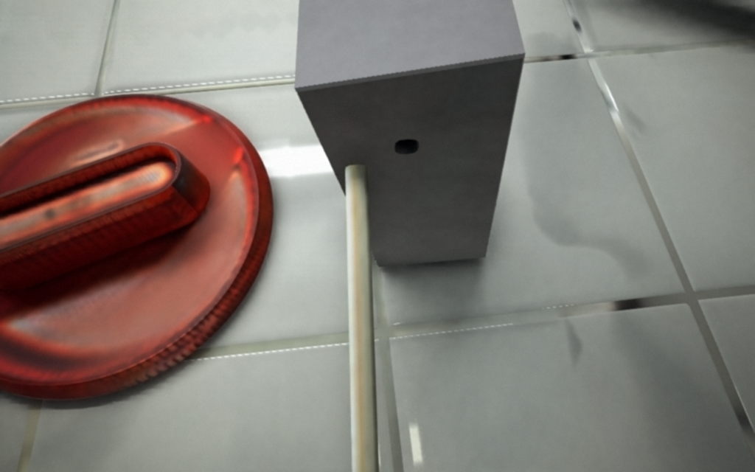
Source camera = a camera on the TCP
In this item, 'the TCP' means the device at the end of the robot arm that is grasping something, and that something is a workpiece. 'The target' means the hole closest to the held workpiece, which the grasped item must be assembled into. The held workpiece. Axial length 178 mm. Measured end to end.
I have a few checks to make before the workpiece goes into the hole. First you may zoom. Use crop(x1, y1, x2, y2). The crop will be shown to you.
crop(270, 90, 510, 330)
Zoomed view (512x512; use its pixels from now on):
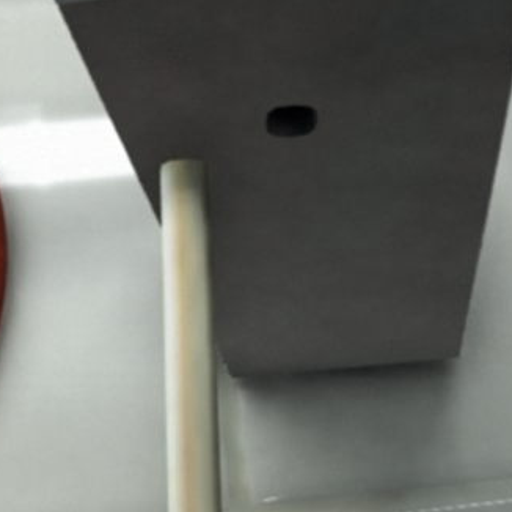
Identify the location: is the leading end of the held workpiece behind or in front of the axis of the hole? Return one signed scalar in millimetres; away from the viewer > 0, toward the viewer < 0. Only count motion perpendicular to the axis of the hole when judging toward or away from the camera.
-4
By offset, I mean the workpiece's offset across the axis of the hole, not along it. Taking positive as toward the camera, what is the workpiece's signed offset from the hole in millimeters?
+4 mm
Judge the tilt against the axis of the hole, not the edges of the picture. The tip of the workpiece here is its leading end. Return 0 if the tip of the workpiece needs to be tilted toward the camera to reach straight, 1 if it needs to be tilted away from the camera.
1
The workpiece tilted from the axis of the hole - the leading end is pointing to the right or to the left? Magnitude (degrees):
0°
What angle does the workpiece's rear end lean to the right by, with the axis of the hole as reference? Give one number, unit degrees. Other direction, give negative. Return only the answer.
0
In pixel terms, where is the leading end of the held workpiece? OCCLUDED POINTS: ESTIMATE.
(185, 172)
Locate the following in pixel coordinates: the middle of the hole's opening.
(291, 121)
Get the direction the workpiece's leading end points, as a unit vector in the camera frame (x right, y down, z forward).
[-0.04, -0.94, 0.35]
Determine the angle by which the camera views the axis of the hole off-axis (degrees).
54
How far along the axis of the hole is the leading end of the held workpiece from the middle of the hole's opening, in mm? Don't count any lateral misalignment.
8 mm
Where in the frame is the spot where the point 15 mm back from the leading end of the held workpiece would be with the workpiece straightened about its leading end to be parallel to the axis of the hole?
(188, 327)
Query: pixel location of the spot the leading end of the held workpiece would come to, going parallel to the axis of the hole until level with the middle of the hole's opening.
(183, 100)
